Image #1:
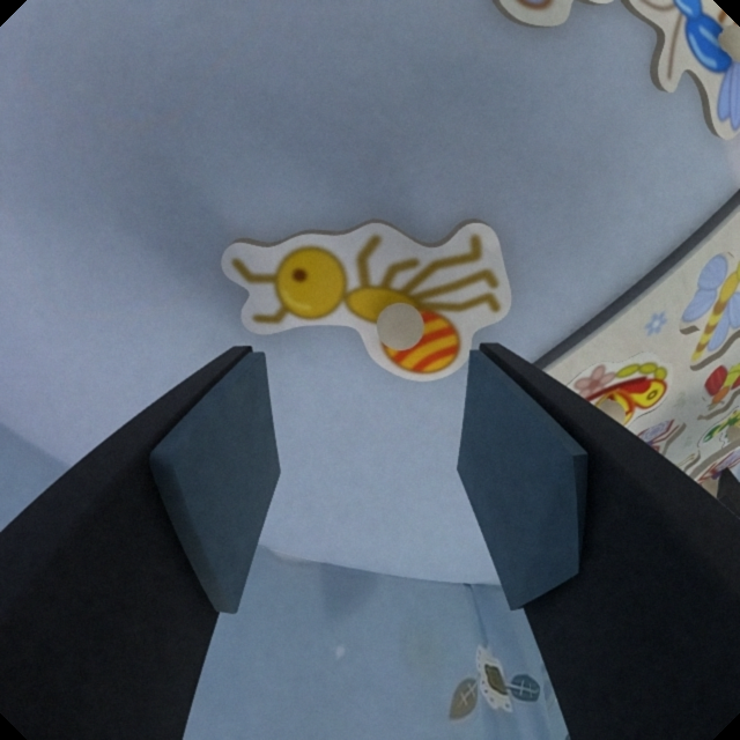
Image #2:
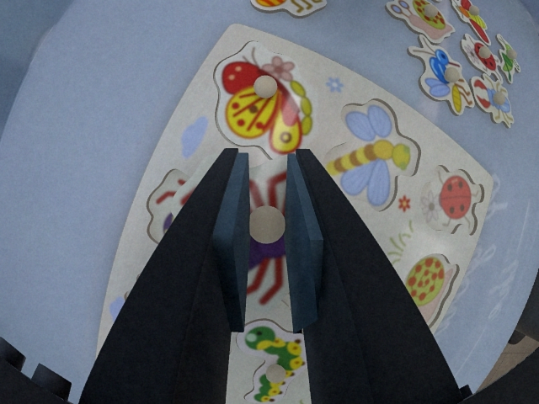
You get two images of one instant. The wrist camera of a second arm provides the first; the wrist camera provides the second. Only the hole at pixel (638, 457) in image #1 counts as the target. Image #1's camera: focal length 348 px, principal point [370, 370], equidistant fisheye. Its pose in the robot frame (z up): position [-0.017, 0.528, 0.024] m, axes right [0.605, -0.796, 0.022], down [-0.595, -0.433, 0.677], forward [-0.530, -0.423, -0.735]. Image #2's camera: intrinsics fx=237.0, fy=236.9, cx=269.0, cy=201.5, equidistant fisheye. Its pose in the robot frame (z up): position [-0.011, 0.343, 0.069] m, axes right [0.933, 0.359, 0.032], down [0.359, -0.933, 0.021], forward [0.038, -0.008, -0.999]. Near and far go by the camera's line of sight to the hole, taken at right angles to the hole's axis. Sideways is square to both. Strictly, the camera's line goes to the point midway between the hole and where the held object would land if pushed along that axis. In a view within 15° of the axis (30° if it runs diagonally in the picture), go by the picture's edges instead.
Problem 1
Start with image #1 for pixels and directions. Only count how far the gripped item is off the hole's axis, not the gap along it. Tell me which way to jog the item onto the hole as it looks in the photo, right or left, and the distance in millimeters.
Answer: Left, 27.7 millimeters
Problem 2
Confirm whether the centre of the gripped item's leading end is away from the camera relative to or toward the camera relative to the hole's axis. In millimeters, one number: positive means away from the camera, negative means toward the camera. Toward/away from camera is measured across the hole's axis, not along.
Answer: -11.9
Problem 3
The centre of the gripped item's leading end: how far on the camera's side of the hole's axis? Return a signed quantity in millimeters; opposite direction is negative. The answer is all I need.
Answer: +11.9
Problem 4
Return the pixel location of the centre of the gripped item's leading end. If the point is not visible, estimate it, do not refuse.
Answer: [703, 477]
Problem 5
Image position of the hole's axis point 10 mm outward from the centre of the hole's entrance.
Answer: [645, 471]
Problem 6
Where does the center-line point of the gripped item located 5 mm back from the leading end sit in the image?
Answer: [707, 485]
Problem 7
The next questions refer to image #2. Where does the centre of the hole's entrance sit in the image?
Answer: [203, 222]
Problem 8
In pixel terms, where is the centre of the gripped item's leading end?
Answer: [260, 232]
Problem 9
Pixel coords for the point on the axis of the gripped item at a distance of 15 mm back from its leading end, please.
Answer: [259, 240]
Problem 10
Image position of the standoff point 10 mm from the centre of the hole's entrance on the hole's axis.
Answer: [198, 225]
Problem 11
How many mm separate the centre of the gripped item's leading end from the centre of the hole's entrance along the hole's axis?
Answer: 35.3 mm
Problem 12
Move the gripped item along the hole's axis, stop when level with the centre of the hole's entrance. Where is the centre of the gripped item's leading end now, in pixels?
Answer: [260, 222]
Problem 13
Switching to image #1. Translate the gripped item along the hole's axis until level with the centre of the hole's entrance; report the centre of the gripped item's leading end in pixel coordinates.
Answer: [673, 423]
